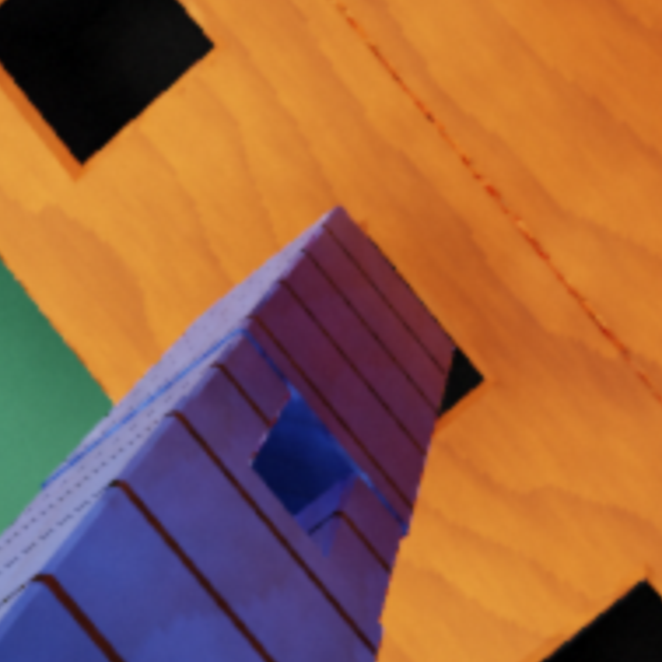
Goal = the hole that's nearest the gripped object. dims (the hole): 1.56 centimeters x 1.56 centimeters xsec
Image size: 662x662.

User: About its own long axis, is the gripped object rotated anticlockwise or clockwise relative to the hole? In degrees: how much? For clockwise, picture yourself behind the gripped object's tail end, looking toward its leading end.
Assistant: Clockwise, 2°
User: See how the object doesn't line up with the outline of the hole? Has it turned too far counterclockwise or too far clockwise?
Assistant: clockwise
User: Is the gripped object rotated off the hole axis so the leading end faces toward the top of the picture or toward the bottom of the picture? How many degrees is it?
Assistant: Up, 9°
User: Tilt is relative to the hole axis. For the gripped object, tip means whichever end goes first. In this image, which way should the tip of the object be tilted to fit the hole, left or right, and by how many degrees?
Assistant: Right, 10 degrees
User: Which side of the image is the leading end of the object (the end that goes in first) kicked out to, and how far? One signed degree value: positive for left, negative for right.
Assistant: 10°
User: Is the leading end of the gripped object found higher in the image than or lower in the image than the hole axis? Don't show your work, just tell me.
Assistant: Higher
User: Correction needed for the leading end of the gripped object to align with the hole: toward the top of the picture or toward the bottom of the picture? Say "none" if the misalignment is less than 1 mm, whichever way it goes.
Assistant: Down
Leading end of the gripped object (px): [327, 332]
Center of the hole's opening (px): [353, 366]
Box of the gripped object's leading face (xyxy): [197, 202, 457, 459]
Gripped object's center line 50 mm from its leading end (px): [247, 469]
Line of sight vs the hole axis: 15°
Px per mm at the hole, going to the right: 11.8
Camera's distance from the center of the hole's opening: 20.8 cm
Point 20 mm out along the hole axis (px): [285, 367]
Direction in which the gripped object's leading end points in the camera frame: [0.06, -0.18, 0.98]
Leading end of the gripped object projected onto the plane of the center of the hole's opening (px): [378, 334]
